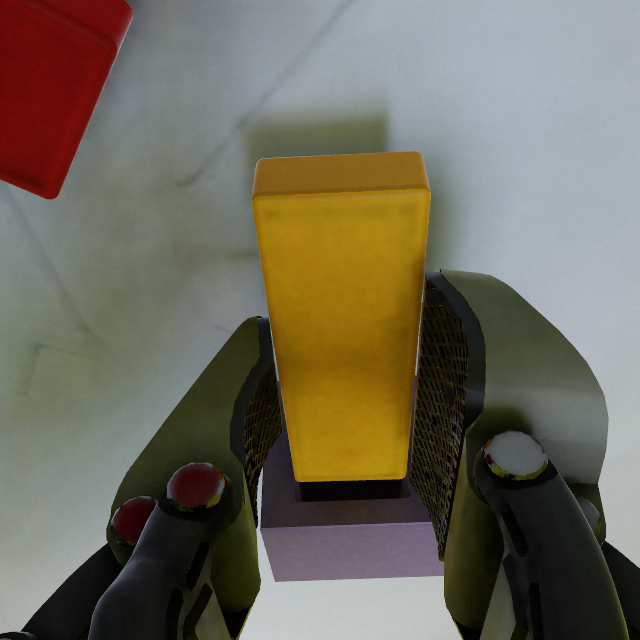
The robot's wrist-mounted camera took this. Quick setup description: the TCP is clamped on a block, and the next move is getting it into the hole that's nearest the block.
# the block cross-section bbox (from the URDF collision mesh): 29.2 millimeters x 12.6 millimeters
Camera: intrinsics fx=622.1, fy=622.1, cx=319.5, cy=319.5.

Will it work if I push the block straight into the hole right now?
No. Swing the block's back end 3° to the near side, pivoting on its leading end. Then push it straight in.
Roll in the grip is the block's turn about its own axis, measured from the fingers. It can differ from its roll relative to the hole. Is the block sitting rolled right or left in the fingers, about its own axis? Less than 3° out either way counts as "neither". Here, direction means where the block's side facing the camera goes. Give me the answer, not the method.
neither
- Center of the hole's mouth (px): (351, 474)
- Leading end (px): (349, 461)
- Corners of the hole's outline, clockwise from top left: (294, 452), (405, 448), (411, 498), (294, 502)
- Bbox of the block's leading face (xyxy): [295, 439, 406, 483]
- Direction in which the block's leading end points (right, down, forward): [0.05, 0.70, 0.71]
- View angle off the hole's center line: 27°
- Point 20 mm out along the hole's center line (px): (350, 437)
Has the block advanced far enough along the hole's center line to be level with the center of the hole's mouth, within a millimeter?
No
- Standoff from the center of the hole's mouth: 8 mm
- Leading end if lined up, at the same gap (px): (351, 461)
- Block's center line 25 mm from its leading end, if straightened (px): (348, 409)
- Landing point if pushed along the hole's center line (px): (349, 474)
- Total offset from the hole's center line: 0 mm
